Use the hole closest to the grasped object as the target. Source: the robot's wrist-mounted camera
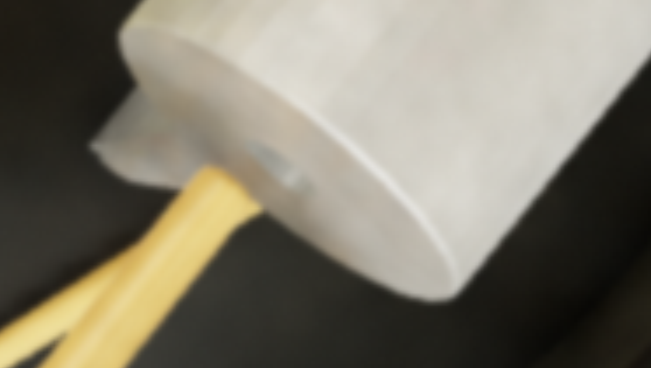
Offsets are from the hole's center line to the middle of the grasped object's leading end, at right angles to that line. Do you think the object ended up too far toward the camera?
Yes

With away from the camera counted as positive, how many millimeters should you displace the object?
4.1 mm

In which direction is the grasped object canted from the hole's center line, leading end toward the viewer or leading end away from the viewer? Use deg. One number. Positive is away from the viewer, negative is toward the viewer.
+1

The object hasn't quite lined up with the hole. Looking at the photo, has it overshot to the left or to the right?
It has overshot to the left.

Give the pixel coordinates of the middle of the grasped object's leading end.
(230, 181)

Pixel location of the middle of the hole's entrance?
(281, 169)

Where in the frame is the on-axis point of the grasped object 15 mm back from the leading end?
(147, 285)

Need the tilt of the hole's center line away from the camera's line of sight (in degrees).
77°

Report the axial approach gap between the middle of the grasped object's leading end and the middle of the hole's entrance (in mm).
5.6 mm

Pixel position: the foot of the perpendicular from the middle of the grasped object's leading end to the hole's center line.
(250, 206)

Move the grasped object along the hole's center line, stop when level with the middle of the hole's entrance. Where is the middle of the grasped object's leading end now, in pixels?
(261, 142)
